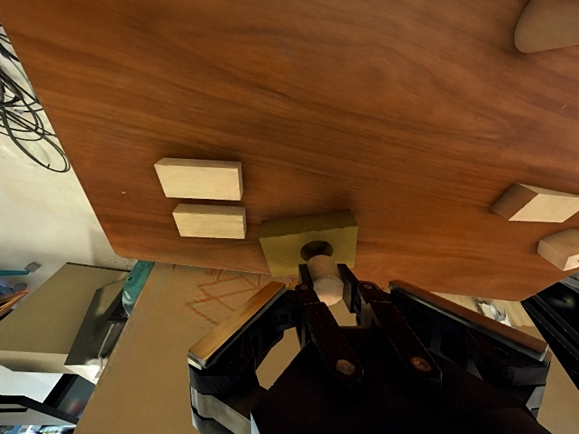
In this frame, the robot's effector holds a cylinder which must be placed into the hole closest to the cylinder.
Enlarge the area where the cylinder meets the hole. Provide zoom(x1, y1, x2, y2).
zoom(270, 220, 370, 320)
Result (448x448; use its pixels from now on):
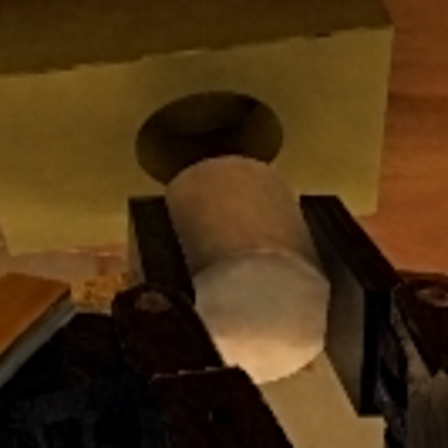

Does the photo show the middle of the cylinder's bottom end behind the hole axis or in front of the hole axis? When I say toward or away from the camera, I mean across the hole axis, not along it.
behind

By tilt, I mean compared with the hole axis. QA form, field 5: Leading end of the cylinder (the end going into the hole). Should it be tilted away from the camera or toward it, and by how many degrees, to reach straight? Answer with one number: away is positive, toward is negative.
-16°

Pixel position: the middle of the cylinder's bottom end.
(225, 216)

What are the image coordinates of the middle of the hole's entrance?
(208, 144)

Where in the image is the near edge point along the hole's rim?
(198, 92)

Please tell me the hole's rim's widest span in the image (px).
150 px

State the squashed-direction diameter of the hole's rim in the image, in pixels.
98 px

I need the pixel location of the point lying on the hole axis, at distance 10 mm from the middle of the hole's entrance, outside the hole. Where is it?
(215, 180)

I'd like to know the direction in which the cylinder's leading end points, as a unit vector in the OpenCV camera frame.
[-0.03, -0.36, 0.93]

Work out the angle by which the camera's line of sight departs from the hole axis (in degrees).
49 degrees

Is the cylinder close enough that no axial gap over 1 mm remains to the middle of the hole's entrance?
no

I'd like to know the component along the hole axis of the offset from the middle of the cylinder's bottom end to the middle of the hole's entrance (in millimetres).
16.6 mm

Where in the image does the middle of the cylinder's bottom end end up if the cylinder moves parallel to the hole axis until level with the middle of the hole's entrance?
(213, 153)

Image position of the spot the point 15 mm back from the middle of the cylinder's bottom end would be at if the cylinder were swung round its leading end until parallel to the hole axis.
(237, 281)
